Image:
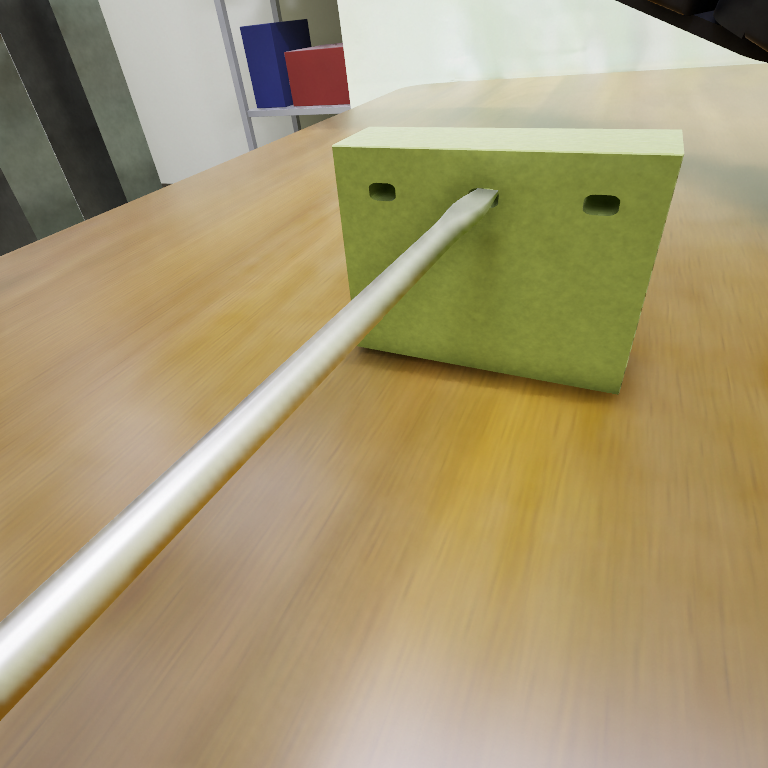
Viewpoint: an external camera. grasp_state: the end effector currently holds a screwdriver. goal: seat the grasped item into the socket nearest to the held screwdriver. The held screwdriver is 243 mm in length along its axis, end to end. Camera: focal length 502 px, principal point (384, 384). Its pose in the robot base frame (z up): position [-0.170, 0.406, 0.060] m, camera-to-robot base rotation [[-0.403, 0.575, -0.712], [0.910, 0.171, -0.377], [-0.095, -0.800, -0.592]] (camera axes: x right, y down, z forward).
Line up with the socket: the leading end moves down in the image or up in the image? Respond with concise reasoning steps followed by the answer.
Leading end at (488, 190), socket at (482, 198)
Gap along the axis ≈ 4.6 mm
Pushed straight in, it lands at (493, 184)
Its miss has a component of 14.9 px up in the image
Scale that way ≈ 4.63 px/mm
Offset = 14.9 / 4.63 = 3.2 mm
Answer: Down
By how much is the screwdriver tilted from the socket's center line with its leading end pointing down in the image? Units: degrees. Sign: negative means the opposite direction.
-1
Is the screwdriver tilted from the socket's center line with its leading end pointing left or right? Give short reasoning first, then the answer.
Leading end at (488, 190)
50 mm back along its center line: (378, 297)
If it were straight, that would be at (398, 297)
The difference has a component of 20.4 px left
At about 6.54 px/mm, that's 20.4 / 6.54 = 3.1 mm
Its back end leans asin(3.1 / 50) = 4° that way, so its leading end points right
Answer: Right
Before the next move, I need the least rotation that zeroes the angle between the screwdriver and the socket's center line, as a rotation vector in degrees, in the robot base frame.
[0, -1, 4]
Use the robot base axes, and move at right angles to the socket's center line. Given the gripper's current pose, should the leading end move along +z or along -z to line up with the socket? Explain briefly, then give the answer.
Move right ≈ -2.0 mm, along [0.00, 0.99, -0.10]
Move down in the image ≈ 3.2 mm, along [0.00, -0.10, -0.99]
z: -2.0 × -0.1 + 3.2 × -0.99 = -3.0 mm
Answer: -z
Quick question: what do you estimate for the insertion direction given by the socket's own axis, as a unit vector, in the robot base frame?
[-1.00, 0.00, 0.00]
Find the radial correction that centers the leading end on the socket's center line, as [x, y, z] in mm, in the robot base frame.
[0.0, -2.3, -3.0]
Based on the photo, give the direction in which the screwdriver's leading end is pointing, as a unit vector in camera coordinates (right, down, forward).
[0.46, -0.57, 0.68]
